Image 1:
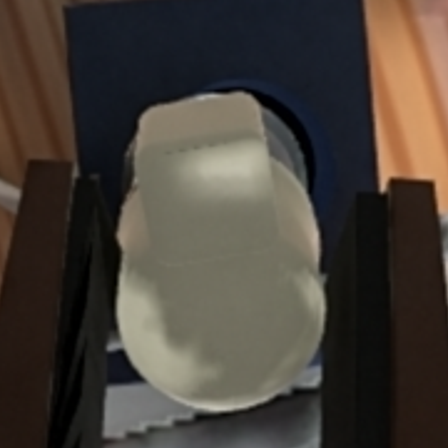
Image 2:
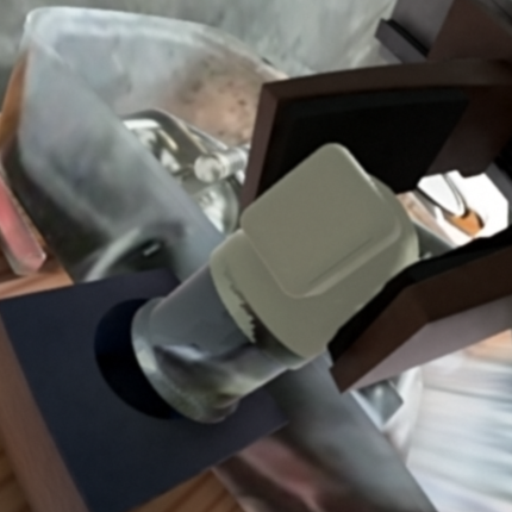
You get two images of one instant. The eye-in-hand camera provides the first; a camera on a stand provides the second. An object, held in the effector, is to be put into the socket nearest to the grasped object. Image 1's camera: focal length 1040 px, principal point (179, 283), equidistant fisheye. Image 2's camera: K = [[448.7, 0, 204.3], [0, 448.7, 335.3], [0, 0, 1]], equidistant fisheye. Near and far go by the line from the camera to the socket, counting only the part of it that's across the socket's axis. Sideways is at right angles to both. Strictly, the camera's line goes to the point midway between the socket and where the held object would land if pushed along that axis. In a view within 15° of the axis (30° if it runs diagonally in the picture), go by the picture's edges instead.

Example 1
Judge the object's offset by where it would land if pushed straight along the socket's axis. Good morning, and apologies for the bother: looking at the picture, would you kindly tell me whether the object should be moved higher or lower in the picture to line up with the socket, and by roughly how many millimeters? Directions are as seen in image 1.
Higher, by 1.1 mm
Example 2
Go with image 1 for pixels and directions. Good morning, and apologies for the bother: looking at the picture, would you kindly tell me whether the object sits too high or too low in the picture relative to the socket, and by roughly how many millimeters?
Too low, by 1.1 mm
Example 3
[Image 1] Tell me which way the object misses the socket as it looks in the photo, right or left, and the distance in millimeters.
Left, 4.0 millimeters
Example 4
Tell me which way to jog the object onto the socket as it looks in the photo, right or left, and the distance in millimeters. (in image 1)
Right, 4.0 millimeters
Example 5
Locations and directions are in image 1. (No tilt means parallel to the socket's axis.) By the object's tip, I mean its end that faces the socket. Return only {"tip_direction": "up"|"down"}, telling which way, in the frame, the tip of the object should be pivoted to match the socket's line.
{"tip_direction": "down"}
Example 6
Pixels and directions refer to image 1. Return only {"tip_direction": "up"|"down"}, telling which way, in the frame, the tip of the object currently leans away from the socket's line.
{"tip_direction": "up"}
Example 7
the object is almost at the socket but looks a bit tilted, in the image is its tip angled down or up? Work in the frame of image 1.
its tip is angled up.
